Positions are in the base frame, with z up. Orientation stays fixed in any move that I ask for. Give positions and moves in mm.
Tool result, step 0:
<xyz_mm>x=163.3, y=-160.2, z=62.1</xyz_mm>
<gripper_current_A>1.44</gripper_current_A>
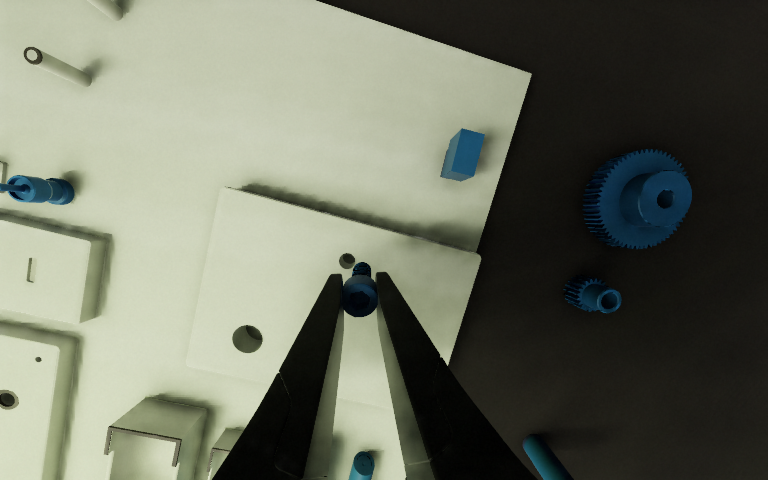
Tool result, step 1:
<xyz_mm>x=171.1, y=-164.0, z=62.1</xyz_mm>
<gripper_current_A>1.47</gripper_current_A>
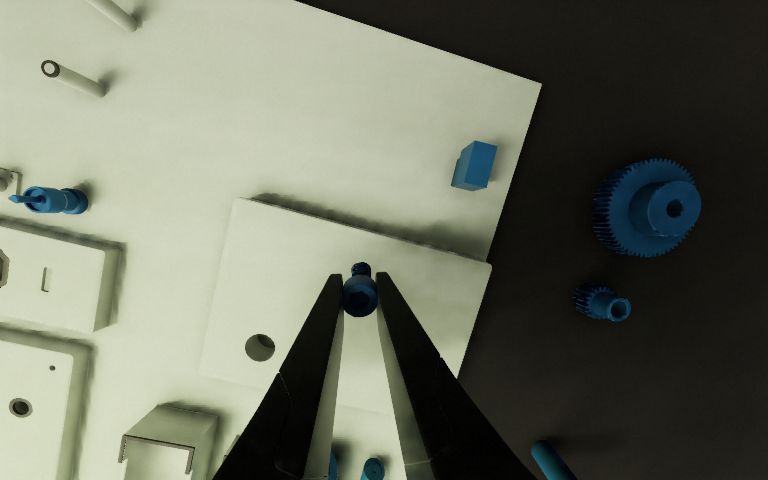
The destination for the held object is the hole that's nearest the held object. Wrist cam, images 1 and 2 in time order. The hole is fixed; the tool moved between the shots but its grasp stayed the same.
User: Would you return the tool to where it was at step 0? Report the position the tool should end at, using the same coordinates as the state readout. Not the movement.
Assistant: x=163.3, y=-160.2, z=62.1
